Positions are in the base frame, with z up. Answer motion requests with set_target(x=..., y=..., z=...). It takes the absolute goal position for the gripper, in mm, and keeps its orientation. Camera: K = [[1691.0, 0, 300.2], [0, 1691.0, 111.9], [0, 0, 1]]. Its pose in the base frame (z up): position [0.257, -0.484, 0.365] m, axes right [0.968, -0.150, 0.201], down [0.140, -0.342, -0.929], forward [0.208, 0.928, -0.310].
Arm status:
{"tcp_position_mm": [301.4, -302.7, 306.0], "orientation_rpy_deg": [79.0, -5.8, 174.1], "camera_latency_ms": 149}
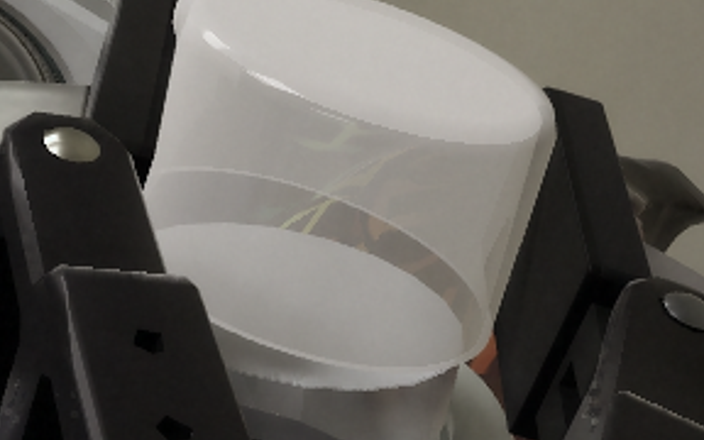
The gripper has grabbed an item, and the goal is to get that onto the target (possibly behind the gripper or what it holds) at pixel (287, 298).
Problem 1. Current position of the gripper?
[301.4, -302.7, 306.0]
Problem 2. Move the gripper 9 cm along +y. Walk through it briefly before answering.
Now at [301.4, -302.7, 306.0]
Move by [0.0, 90.0, 0.0]
x: 301.4 + 0.0 = 301.4
y: -302.7 + 90.0 = -212.7
z: 306.0 + 0.0 = 306.0
=> set_target(x=301.4, y=-212.7, z=306.0)
